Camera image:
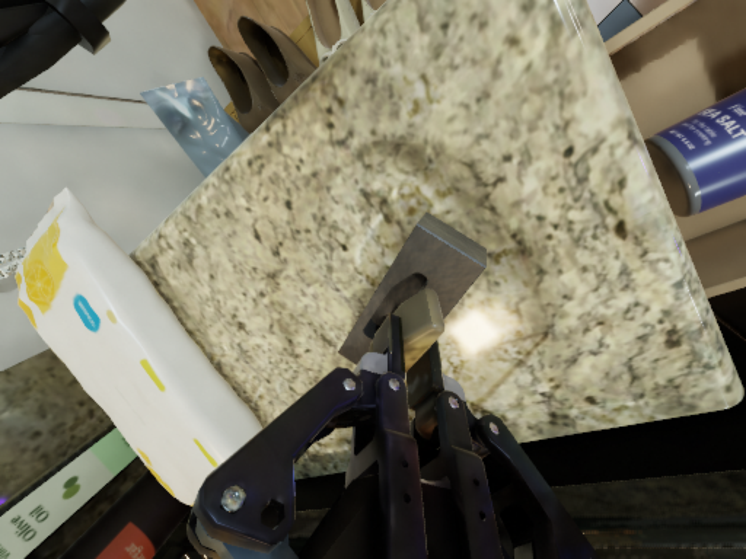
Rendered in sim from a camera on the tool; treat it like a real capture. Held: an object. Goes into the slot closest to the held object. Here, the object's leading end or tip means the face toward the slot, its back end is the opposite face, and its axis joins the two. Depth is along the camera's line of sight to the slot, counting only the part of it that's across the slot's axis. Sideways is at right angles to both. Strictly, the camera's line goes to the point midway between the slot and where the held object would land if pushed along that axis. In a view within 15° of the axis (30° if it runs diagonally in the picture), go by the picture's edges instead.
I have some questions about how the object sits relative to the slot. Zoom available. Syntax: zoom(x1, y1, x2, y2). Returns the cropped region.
zoom(340, 220, 490, 370)
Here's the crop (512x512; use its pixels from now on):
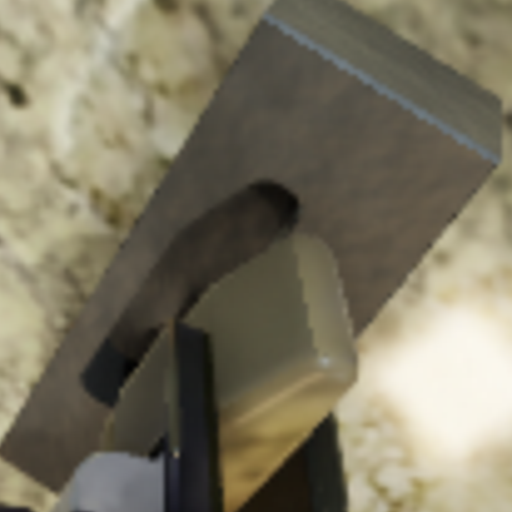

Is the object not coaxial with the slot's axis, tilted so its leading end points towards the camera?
yes

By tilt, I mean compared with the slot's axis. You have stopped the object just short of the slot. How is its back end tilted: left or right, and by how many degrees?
Right, 20°

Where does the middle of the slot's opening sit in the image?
(183, 301)

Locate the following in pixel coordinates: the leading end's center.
(209, 340)

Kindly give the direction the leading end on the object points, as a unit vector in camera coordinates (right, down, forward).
[0.02, -0.61, 0.79]

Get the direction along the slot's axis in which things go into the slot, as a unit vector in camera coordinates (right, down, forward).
[0.31, -0.38, 0.87]

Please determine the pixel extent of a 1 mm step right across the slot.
5.8

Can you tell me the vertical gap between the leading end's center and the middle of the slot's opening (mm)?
11 mm

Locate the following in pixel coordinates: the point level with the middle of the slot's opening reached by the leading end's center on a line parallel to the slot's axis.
(223, 308)
